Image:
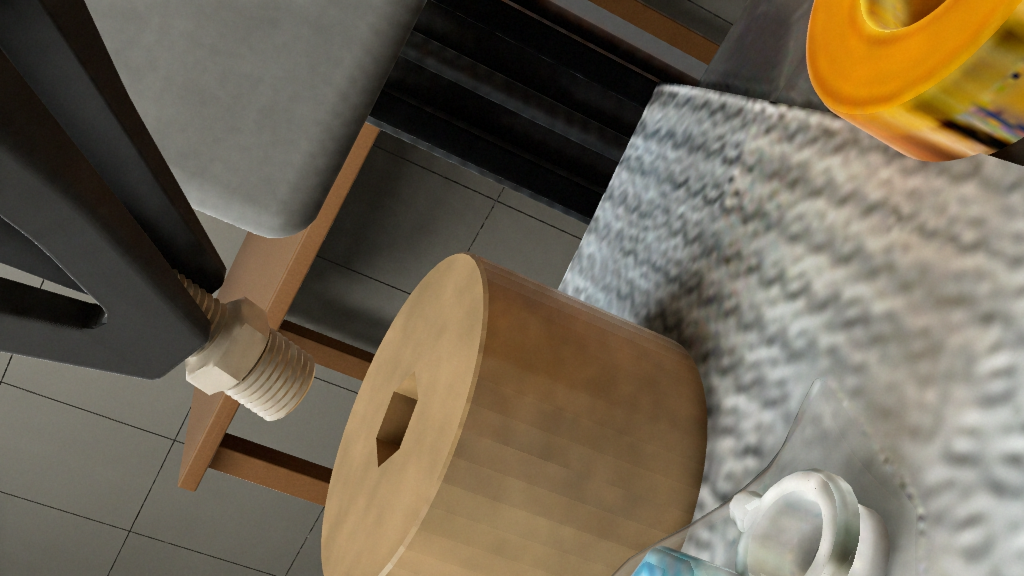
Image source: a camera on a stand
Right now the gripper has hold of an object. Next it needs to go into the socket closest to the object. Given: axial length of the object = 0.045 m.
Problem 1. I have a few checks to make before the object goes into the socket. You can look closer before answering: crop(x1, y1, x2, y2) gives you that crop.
crop(90, 186, 480, 576)
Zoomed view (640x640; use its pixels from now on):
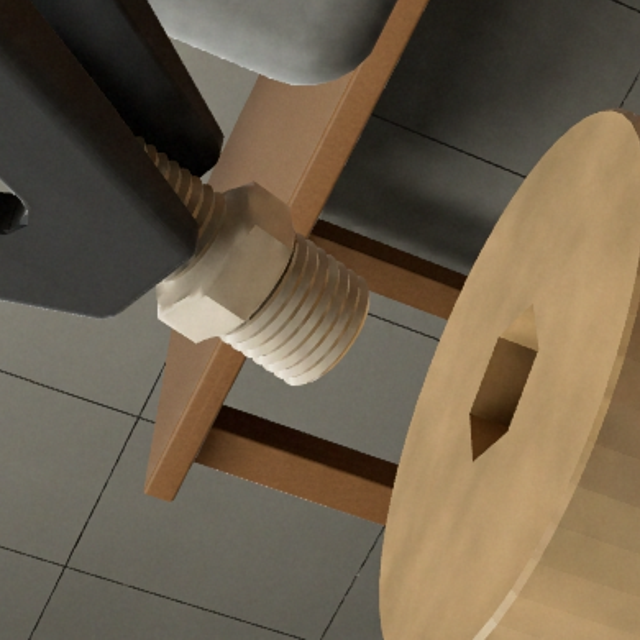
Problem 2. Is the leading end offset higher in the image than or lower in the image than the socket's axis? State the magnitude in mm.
1 mm lower
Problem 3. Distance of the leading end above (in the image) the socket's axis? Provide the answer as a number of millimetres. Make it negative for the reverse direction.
-1
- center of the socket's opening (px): (503, 382)
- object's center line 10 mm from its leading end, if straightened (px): (239, 300)
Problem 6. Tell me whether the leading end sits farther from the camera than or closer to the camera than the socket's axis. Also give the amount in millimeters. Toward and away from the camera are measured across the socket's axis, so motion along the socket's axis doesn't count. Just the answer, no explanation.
6 mm farther
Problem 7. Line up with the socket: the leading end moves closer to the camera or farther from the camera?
closer
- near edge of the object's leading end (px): (354, 346)
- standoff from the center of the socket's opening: 18 mm
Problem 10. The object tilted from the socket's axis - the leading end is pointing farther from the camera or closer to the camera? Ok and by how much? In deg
13.9° farther
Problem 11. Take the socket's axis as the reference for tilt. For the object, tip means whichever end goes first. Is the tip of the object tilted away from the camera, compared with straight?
Yes
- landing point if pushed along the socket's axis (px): (483, 389)
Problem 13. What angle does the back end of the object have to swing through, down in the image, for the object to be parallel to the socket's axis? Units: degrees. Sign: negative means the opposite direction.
12.9
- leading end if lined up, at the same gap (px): (346, 324)
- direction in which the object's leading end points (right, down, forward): [0.66, 0.56, 0.50]
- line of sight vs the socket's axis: 73.2°
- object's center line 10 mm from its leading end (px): (255, 282)
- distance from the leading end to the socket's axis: 6 mm
